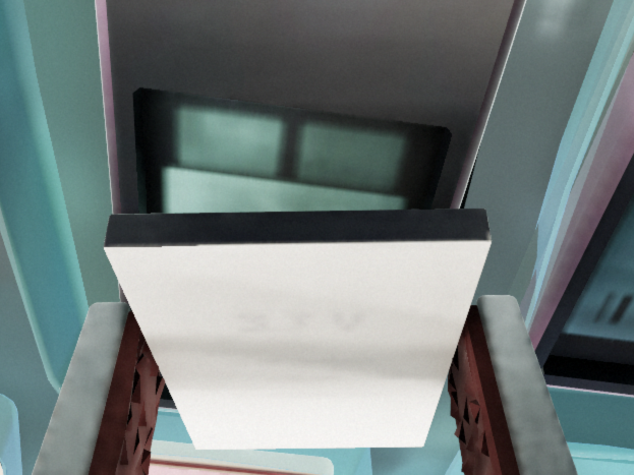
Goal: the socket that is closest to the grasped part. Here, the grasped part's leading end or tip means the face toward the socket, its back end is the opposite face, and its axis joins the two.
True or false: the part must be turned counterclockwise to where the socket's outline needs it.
False
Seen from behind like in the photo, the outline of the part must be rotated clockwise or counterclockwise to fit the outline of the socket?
clockwise
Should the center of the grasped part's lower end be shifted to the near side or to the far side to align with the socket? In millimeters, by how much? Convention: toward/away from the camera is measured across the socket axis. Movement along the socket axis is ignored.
far side, 2 mm
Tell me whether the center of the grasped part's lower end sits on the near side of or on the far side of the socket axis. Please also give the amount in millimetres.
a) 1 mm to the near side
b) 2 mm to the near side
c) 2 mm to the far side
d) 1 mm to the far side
b
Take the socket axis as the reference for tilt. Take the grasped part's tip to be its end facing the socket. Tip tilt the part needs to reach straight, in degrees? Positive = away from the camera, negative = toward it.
+14°
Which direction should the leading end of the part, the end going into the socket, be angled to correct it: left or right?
right
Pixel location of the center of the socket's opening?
(274, 286)
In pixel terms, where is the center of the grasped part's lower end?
(304, 344)
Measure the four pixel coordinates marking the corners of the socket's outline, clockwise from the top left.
(131, 82), (458, 126), (370, 424), (146, 397)
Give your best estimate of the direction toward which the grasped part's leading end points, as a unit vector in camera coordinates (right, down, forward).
[-0.01, -0.82, 0.57]
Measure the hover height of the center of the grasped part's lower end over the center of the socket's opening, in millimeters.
14 mm
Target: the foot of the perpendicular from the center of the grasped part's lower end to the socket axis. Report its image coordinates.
(265, 351)
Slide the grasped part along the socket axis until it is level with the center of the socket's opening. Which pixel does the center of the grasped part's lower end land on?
(310, 280)
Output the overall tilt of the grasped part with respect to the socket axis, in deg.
15 deg
